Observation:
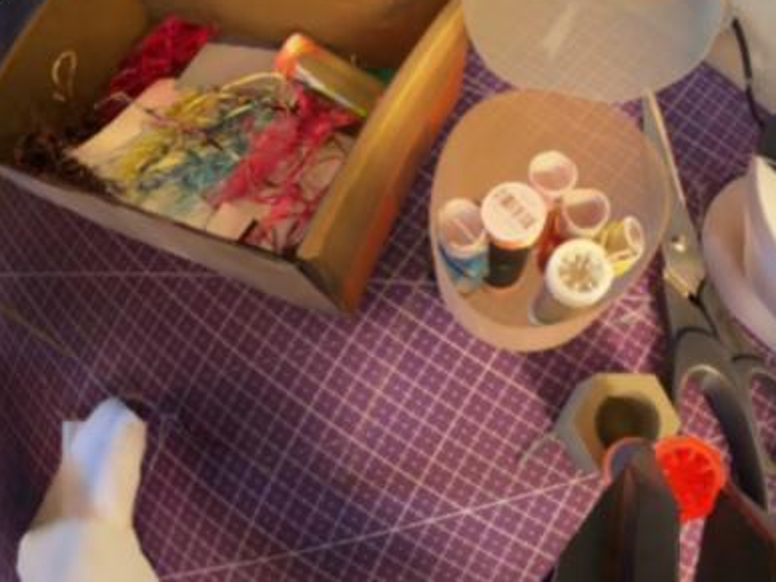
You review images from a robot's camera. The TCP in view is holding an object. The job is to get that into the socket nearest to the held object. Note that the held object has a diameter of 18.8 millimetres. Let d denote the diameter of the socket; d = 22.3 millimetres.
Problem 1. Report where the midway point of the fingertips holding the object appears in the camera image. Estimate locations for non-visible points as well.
(682, 470)
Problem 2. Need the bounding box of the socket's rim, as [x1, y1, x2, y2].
[594, 389, 660, 458]
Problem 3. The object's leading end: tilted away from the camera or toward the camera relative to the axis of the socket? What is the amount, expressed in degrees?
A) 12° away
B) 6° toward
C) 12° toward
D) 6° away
D
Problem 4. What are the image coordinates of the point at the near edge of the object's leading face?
(602, 467)
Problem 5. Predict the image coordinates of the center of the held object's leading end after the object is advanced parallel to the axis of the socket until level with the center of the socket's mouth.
(627, 466)
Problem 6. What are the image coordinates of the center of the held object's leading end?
(632, 467)
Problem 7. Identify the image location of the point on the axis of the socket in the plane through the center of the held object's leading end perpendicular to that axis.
(633, 423)
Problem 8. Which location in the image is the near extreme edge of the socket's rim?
(594, 422)
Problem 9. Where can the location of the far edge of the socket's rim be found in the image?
(660, 424)
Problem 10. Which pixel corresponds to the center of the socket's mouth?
(628, 423)
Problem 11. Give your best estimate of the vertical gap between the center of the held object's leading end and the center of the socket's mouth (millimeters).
5.1 mm
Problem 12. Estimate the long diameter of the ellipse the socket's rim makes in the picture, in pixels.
69 px
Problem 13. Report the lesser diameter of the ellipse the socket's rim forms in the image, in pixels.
65 px
